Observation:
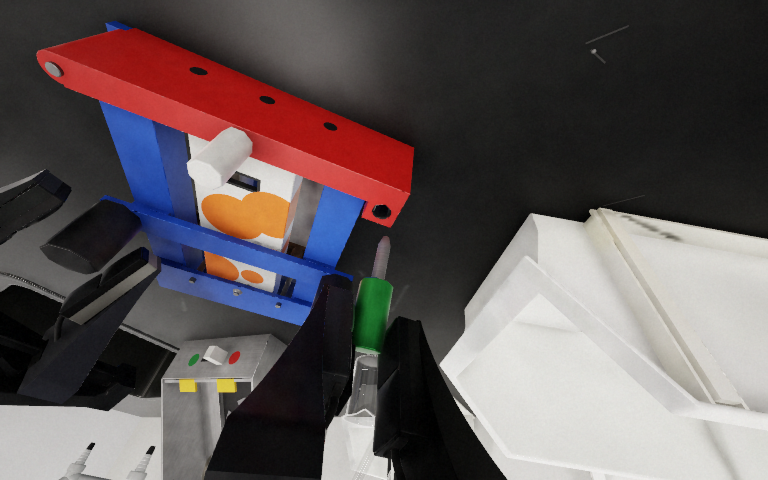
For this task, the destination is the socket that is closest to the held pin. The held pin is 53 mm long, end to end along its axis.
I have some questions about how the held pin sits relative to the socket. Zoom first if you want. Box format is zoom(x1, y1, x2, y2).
zoom(320, 180, 440, 300)
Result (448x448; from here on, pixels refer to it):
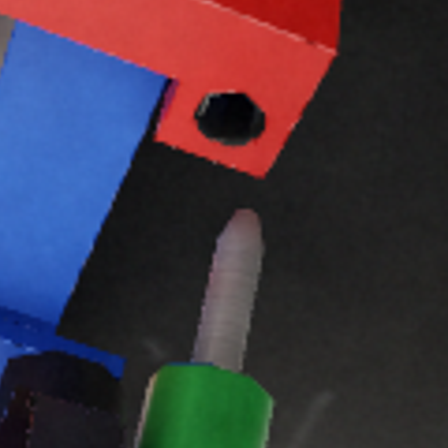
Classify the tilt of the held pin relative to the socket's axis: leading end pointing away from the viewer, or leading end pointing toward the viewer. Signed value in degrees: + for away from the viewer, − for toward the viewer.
-14.5
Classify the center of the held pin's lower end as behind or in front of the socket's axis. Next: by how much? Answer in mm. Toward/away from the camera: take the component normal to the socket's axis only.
8.0 mm behind
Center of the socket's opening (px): (229, 120)
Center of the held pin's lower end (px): (247, 213)
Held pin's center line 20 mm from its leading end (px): (218, 353)
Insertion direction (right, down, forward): [0.12, -0.72, 0.69]
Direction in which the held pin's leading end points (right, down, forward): [0.18, -0.86, 0.48]
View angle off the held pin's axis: 60.5°
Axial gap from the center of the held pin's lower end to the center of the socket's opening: 8.4 mm
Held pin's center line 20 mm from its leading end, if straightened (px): (228, 333)
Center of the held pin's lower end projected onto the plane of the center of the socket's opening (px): (253, 169)
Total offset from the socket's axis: 9.1 mm
